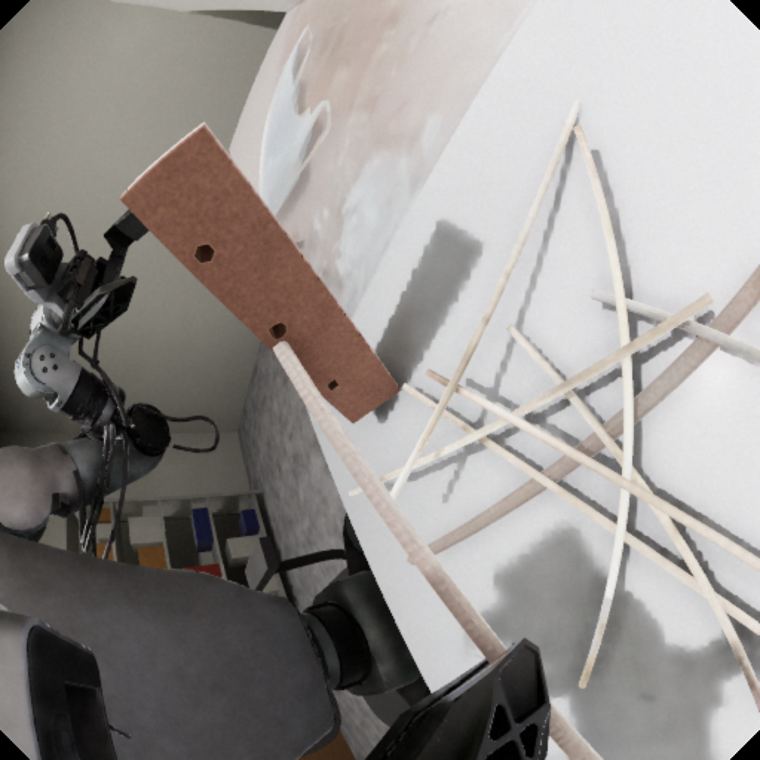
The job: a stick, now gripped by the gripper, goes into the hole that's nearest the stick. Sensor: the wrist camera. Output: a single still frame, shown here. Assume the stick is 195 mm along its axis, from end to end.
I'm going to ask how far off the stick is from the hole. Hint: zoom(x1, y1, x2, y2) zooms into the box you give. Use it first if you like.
zoom(210, 270, 360, 420)
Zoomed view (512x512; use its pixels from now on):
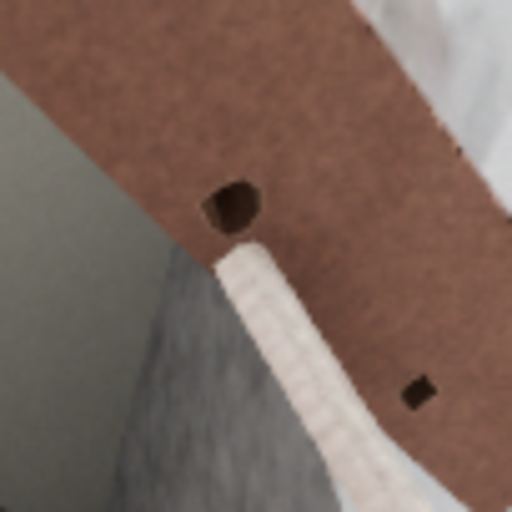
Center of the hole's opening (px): [235, 208]
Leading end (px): [244, 266]
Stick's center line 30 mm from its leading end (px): [355, 448]
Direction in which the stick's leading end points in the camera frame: [-0.54, -0.65, 0.53]
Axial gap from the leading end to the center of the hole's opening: 8 mm
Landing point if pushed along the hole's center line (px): [228, 226]

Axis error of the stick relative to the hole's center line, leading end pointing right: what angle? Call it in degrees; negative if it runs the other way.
-7

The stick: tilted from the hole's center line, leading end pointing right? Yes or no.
No

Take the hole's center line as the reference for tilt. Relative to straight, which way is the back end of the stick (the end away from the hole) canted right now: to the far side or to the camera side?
Far side

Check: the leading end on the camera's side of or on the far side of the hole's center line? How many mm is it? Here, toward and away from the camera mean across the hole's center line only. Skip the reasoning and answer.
Far side, 2 mm

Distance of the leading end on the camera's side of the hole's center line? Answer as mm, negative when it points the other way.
-2
